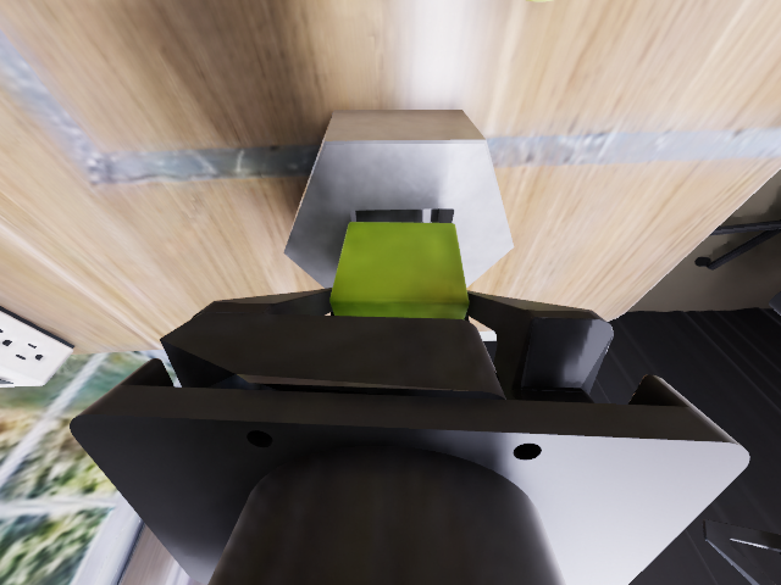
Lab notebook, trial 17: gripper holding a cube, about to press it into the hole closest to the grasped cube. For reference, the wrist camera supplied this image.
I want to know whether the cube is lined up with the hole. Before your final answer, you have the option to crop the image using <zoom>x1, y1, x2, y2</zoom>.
<zoom>300, 170, 480, 350</zoom>
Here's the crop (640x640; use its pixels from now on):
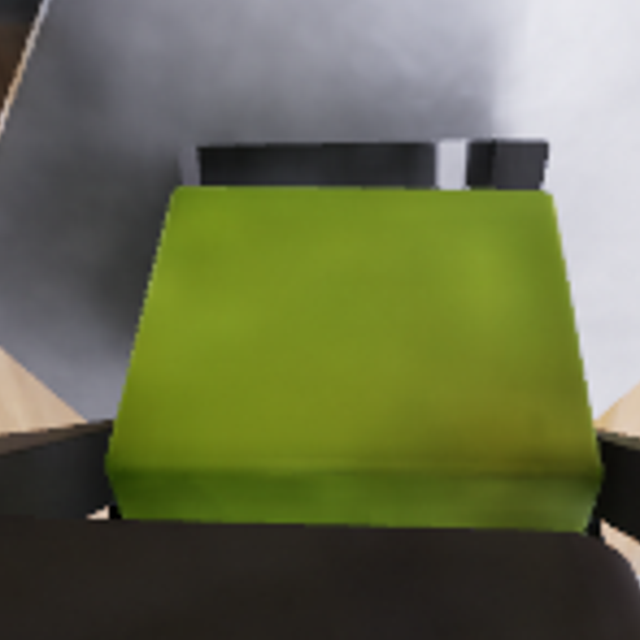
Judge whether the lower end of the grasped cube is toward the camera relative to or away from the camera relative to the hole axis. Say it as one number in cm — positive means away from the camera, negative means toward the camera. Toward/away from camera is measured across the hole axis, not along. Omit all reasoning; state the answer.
0.03
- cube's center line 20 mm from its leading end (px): (356, 409)
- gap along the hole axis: 0.87 cm
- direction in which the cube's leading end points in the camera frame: [0.05, -0.77, 0.63]
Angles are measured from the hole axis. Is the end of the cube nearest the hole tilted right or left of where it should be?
right
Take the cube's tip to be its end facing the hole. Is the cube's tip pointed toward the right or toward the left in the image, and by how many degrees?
Toward the right, 6°
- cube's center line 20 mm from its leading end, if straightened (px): (370, 406)
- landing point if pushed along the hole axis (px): (356, 289)
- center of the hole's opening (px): (359, 288)
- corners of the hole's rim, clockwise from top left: (177, 145), (552, 138), (496, 395), (208, 404)
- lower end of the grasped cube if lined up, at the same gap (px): (363, 320)
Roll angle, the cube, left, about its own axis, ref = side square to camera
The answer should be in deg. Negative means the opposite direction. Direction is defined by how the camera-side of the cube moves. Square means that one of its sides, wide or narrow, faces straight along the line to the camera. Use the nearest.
1
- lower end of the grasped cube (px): (360, 322)
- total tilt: 6 deg
